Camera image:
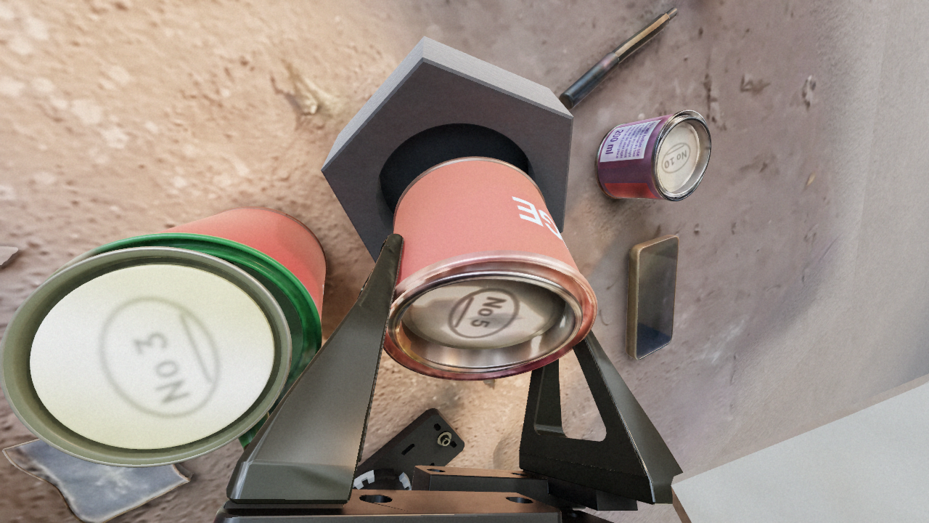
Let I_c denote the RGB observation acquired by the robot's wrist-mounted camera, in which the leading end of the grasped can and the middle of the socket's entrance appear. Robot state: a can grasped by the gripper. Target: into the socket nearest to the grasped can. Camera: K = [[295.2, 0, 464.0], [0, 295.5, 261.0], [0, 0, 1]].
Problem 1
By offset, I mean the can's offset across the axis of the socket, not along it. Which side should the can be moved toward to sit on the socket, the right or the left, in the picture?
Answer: left
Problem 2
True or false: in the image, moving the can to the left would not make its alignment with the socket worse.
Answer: True
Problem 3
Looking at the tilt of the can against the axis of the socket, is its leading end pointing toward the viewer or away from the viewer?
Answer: Away
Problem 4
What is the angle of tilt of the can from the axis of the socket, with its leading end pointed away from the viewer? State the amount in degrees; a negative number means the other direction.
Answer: 3
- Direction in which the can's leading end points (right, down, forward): [-0.06, -0.69, 0.72]
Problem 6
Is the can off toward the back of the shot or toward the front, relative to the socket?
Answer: Toward the back
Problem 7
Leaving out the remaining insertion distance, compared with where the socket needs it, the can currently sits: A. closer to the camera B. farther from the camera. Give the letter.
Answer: B
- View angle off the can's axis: 38°
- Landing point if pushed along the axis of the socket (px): (468, 215)
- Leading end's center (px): (470, 229)
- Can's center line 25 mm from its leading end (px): (474, 262)
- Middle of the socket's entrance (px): (457, 205)
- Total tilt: 3°
